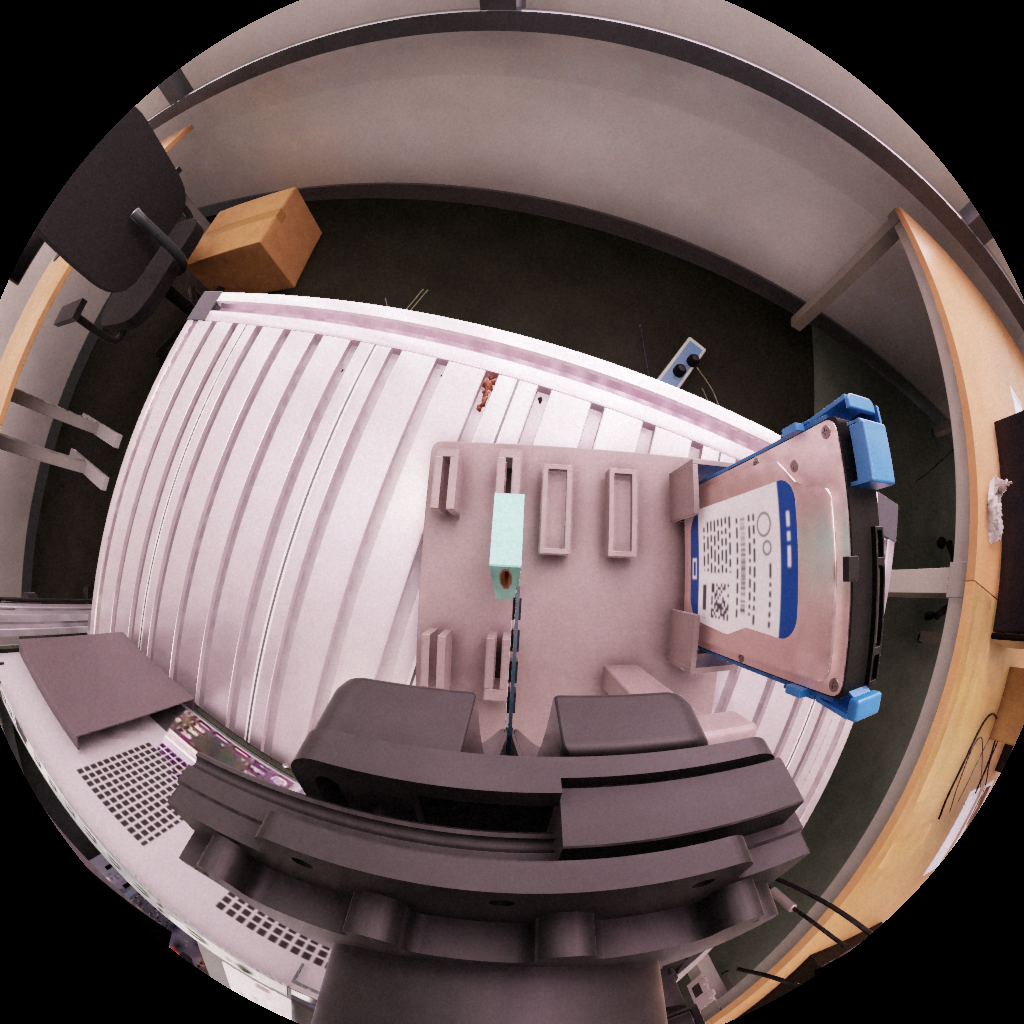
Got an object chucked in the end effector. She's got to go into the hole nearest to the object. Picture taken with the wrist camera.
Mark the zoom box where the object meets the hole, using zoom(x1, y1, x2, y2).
zoom(390, 560, 680, 850)
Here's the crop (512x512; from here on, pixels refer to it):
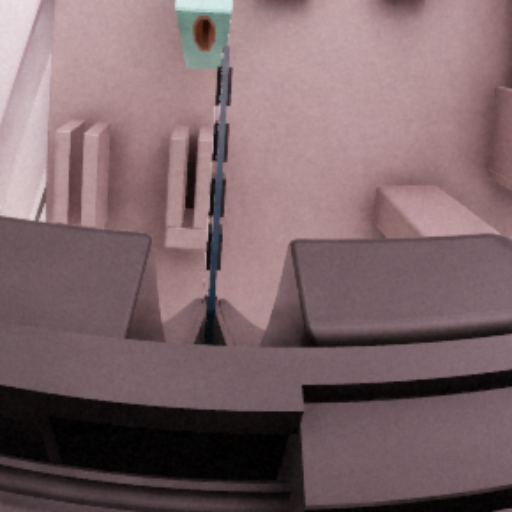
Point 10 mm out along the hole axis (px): [202, 76]
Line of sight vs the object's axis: 87°
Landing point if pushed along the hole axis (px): [226, 37]
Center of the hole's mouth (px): [204, 35]
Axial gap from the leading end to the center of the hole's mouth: 3 mm
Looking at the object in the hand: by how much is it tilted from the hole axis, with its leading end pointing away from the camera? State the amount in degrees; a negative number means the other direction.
-8
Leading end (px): [225, 50]
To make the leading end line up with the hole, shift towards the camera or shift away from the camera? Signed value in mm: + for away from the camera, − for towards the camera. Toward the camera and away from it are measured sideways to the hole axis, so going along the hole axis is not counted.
-1
